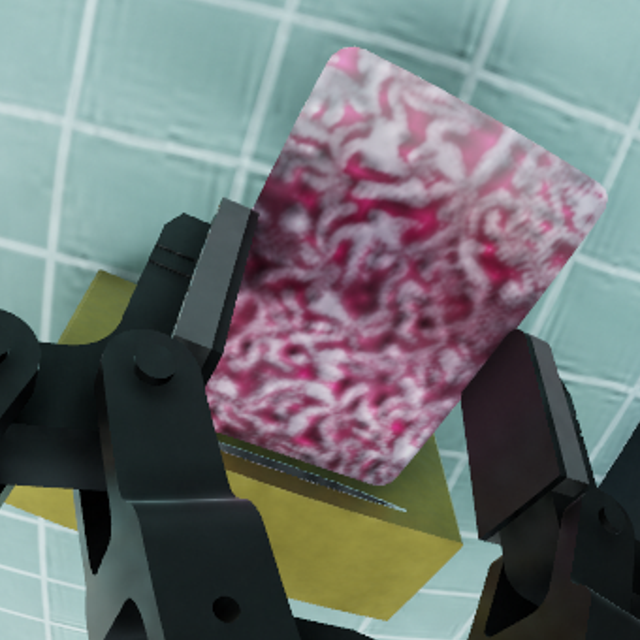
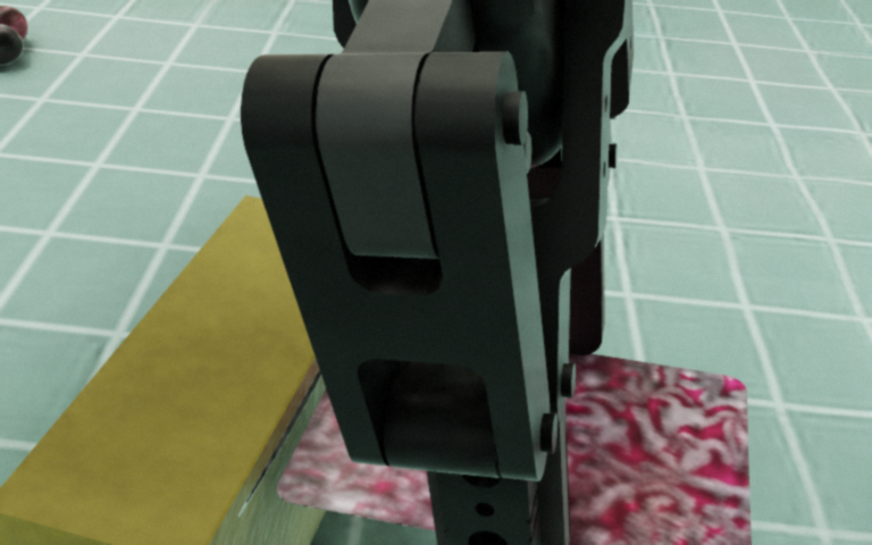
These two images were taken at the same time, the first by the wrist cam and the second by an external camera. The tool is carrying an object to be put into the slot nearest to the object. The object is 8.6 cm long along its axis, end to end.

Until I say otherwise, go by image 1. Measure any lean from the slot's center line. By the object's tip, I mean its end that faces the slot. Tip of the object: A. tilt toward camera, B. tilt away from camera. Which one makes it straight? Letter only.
A
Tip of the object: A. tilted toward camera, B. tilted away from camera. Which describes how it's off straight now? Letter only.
B
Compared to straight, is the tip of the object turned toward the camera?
No
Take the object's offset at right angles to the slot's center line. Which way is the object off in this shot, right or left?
It's off to the left.
